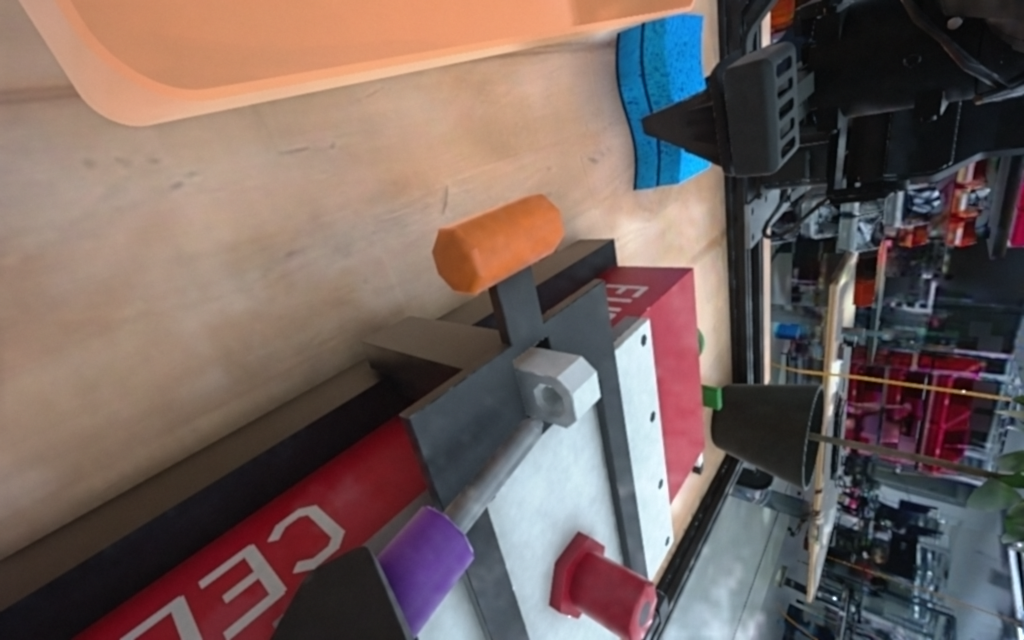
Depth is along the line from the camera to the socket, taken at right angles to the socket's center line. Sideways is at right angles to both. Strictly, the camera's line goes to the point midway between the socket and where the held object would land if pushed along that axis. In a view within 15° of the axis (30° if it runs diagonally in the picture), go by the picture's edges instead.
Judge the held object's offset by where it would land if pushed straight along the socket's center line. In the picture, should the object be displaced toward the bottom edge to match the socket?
No
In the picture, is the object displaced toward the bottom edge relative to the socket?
Yes
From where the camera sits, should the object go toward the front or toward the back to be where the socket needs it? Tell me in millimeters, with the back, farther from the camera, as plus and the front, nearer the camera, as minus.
+1 mm
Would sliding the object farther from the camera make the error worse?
No
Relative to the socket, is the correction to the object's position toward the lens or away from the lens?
Away from the lens
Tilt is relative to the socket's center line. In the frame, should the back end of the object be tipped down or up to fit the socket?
up
